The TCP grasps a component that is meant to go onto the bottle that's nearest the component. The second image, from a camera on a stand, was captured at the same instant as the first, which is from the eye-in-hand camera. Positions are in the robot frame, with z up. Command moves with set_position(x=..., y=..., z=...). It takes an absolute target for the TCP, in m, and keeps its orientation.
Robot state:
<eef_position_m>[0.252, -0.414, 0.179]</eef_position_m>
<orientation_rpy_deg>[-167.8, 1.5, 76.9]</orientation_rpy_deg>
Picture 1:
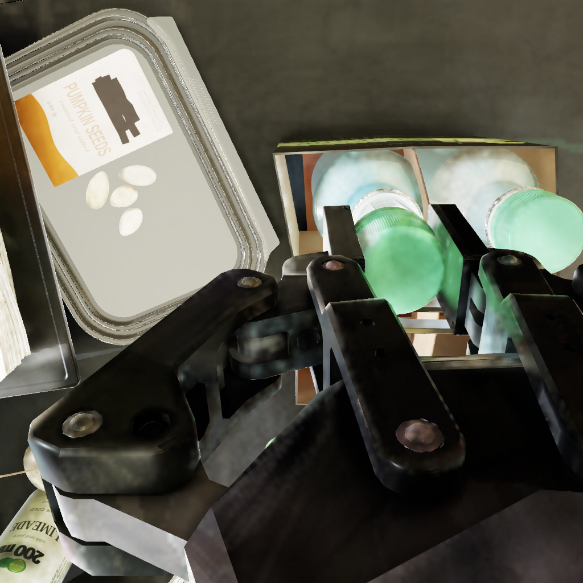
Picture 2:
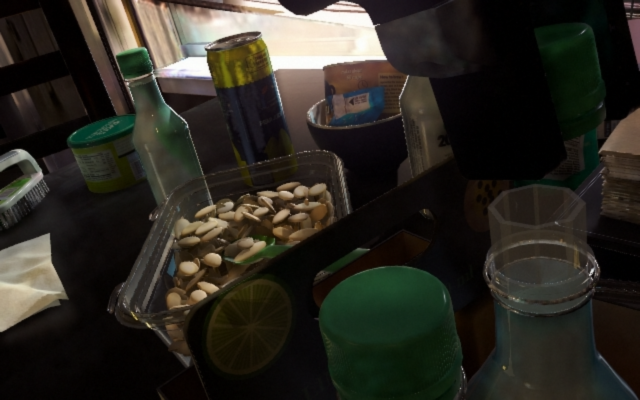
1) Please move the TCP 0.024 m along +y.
set_position(x=0.252, y=-0.390, z=0.179)
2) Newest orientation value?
[-167.8, 1.5, 76.9]
